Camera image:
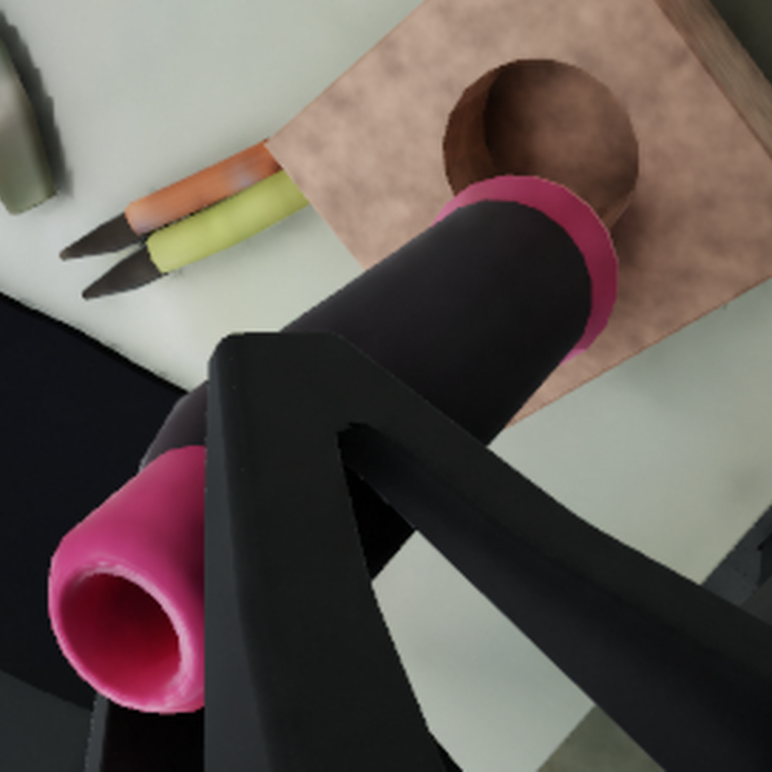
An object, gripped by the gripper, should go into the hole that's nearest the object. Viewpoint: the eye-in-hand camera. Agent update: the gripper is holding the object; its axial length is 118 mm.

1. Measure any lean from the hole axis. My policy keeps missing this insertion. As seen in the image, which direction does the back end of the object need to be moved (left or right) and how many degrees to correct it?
Right, 1.7 degrees
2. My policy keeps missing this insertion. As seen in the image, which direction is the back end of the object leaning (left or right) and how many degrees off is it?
Left, 1.7 degrees
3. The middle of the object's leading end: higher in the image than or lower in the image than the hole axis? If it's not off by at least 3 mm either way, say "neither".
Lower
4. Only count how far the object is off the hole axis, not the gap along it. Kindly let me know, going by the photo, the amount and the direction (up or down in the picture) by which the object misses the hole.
Down, 20.1 mm
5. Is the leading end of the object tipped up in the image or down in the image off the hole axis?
Down
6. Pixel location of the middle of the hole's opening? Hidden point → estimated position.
(537, 159)
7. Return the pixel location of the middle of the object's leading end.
(521, 270)
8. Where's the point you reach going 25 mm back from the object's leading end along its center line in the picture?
(477, 311)
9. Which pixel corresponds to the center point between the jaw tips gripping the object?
(224, 436)
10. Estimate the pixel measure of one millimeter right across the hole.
4.8
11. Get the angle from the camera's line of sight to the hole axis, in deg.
22.8
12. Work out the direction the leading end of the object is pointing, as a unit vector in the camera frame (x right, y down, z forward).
[0.33, -0.24, 0.91]
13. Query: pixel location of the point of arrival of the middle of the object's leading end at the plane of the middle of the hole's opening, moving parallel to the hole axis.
(536, 250)
